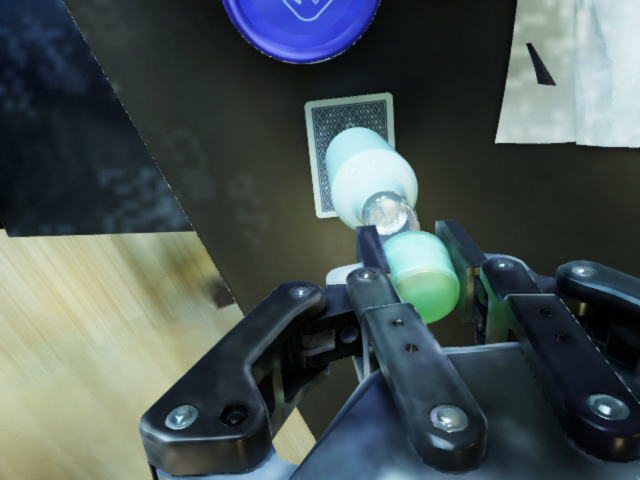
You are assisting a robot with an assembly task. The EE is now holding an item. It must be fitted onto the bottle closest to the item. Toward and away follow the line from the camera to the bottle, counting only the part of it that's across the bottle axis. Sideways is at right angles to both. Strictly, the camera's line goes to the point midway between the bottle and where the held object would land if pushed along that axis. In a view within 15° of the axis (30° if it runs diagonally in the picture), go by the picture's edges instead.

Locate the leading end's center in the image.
[411, 261]
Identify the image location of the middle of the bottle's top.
[397, 236]
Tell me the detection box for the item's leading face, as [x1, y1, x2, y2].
[375, 230, 447, 289]
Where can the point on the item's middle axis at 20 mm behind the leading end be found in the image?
[422, 296]
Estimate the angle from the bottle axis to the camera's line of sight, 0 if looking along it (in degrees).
23.8°
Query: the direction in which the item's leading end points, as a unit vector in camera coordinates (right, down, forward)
[-0.01, -0.53, 0.85]
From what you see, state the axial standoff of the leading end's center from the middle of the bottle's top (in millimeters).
29 mm
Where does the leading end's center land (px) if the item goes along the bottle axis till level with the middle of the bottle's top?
[396, 232]
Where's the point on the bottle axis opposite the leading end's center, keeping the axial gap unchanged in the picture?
[412, 265]
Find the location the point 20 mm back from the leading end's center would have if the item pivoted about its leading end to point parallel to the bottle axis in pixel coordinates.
[424, 286]
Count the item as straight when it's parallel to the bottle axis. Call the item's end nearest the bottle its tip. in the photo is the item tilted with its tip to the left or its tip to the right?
right
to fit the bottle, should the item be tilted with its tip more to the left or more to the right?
left
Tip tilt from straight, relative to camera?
9.0° toward the camera.
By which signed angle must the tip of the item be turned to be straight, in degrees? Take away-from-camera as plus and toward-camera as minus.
+9.0°
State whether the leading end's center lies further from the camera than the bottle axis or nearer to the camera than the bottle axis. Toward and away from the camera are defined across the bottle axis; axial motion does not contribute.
Nearer
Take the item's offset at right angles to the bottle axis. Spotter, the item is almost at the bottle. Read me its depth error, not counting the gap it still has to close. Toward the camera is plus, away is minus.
+2 mm
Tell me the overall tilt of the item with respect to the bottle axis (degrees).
10.8°
